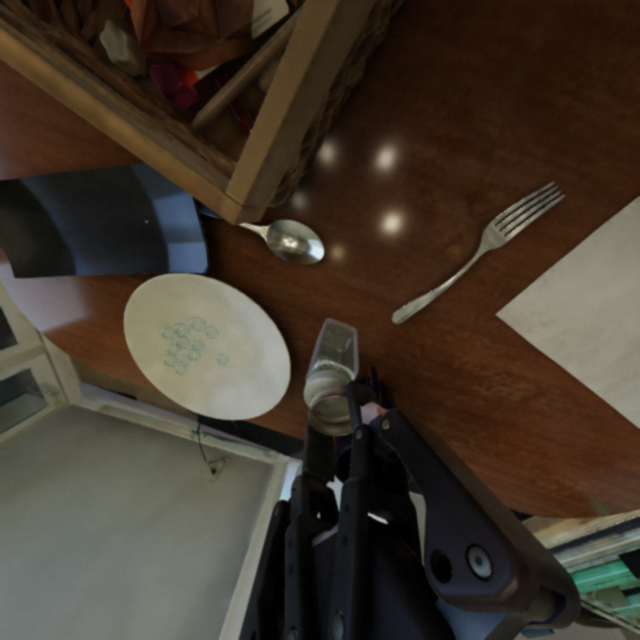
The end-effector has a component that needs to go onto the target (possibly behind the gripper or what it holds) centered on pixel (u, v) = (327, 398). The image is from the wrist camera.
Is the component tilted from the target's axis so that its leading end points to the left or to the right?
left

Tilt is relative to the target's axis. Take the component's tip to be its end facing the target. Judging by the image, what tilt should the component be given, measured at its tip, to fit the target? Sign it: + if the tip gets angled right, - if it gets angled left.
10°

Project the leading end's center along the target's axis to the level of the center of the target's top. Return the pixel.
(337,398)

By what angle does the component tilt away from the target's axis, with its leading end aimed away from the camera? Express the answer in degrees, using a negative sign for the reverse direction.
-2

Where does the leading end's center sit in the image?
(336,404)

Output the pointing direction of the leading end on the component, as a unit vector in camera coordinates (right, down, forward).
[-0.04, -0.47, 0.88]
